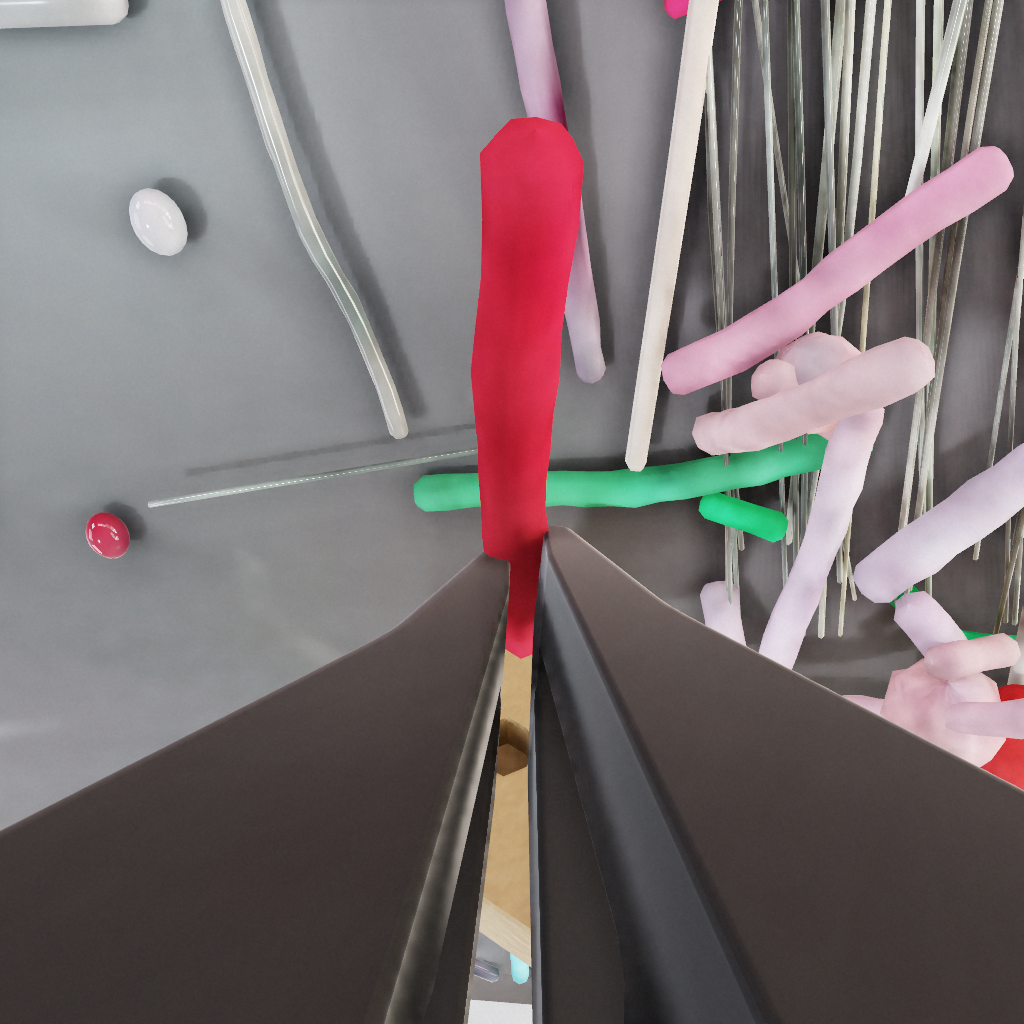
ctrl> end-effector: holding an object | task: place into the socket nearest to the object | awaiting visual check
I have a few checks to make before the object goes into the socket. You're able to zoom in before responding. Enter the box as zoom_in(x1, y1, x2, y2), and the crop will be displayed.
zoom_in(300, 360, 770, 830)
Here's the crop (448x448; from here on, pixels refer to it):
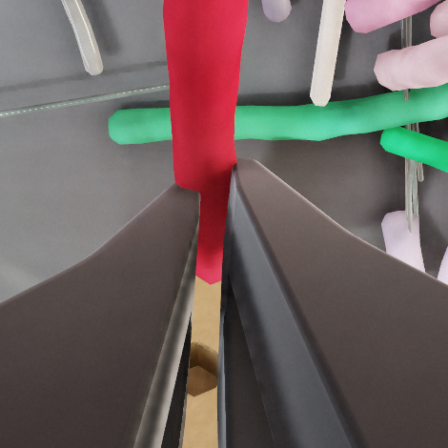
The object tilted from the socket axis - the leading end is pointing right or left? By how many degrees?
0°
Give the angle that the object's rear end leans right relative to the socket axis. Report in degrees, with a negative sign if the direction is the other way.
0
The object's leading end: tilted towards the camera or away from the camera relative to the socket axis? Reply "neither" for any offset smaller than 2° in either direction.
away
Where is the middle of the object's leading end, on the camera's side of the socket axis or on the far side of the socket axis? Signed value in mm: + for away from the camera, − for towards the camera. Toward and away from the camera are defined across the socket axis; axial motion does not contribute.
-0.2
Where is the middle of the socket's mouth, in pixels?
[196, 368]
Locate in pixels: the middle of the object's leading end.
[212, 267]
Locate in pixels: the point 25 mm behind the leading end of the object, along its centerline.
[214, 169]
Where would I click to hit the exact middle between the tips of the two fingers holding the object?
[212, 219]
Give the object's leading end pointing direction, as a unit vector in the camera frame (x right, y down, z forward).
[0.00, 0.55, 0.84]
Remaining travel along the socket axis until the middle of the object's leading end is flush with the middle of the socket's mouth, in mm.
34.5 mm
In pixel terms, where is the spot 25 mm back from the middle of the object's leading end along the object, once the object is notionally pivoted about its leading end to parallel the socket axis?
[216, 155]
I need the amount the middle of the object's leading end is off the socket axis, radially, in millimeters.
2.0
